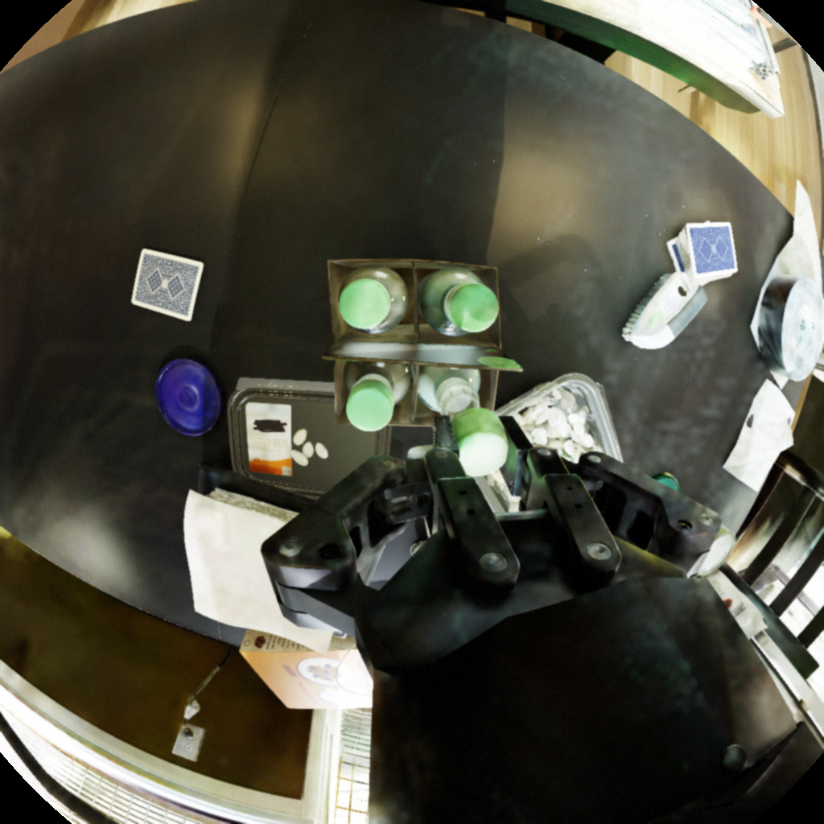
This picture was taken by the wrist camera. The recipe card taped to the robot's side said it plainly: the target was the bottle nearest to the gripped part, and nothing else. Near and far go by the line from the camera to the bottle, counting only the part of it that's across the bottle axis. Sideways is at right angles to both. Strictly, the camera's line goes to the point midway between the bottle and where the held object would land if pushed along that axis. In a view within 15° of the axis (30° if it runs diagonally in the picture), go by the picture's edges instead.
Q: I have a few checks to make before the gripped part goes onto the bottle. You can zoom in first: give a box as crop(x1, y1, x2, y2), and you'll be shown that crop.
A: crop(400, 350, 530, 480)
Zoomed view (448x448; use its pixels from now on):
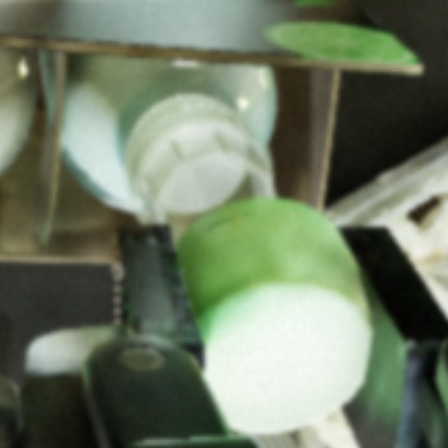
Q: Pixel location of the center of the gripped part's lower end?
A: (256, 276)
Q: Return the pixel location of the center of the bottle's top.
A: (216, 211)
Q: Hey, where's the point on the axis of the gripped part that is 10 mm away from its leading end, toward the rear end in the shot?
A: (268, 323)
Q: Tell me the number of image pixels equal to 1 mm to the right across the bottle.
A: 6.3
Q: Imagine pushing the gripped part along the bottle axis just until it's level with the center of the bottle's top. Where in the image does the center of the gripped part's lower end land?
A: (214, 193)
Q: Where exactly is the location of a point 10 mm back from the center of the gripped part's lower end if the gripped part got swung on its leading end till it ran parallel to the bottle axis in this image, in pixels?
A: (271, 306)
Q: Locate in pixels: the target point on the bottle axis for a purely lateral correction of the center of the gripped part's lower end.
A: (259, 297)
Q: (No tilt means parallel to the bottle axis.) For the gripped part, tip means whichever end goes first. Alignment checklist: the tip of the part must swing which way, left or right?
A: left
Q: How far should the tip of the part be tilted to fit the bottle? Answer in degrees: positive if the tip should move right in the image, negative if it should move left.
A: -7°
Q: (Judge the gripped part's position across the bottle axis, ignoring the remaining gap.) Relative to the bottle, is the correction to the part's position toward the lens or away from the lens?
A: Away from the lens
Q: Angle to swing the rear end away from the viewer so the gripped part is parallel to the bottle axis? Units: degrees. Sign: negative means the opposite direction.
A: -12
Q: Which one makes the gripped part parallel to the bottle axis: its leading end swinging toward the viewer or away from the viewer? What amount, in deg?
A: Away, 12°
